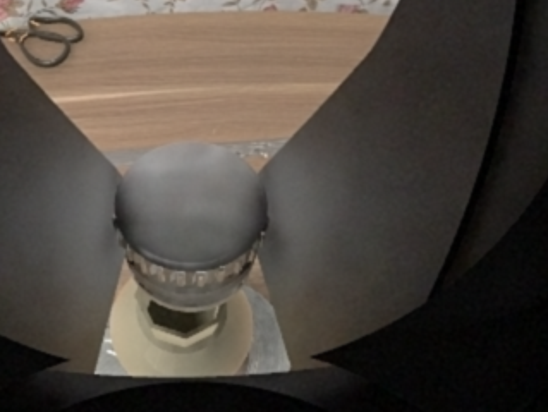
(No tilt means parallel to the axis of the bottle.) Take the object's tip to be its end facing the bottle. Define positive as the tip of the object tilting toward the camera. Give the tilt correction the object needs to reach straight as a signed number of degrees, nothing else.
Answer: -5
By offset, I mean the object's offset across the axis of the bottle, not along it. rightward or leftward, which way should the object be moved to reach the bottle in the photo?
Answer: leftward
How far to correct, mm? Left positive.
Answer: 2.4 mm
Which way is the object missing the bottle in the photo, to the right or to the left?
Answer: It's missing it to the right.
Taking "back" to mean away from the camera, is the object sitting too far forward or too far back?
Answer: too far back
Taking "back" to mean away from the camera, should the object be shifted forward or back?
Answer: forward
